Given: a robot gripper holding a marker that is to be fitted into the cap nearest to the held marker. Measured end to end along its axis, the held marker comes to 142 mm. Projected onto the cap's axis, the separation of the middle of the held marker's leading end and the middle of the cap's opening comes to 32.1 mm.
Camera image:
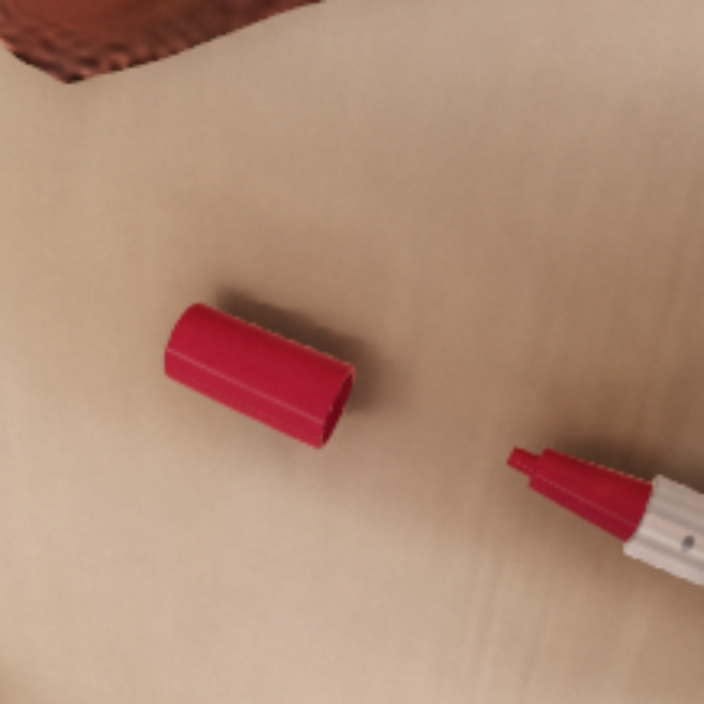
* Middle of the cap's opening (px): (337, 408)
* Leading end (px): (510, 455)
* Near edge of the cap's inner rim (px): (331, 406)
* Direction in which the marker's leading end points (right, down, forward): [-0.91, -0.41, 0.02]
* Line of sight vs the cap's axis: 82 degrees
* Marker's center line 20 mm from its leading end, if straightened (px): (613, 495)
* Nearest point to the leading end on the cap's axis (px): (501, 476)
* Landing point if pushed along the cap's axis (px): (345, 387)
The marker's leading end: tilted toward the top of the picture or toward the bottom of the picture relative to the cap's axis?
Up
